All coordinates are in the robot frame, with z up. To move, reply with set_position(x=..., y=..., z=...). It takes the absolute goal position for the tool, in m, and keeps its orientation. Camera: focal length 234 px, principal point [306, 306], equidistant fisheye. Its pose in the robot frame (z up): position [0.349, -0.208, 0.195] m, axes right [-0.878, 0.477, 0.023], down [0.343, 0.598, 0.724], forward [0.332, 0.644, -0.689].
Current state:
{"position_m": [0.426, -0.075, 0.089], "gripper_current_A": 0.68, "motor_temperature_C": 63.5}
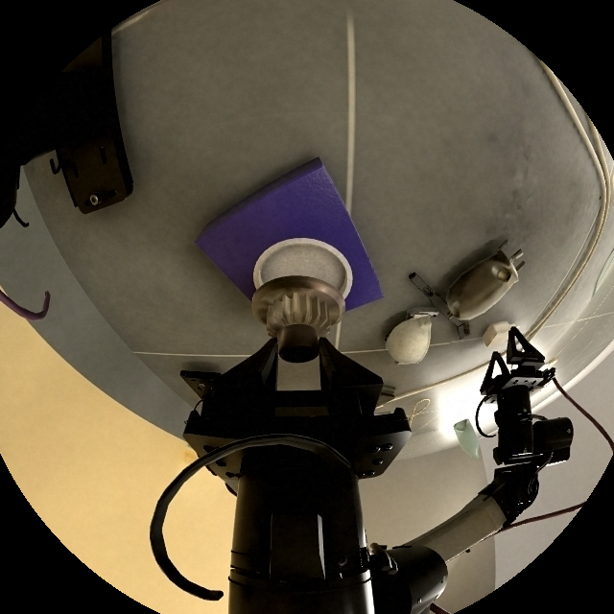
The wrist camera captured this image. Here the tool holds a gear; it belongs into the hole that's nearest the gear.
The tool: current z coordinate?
0.089 m

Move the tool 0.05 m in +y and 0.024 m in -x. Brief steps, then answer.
Now at [0.426, -0.075, 0.089]
Move by [-0.024, 0.050, 0.000]
x: 0.426 - 0.024 = 0.402
y: -0.075 + 0.050 = -0.025
z: 0.089 + 0.000 = 0.089
Final answer: set_position(x=0.402, y=-0.025, z=0.089)
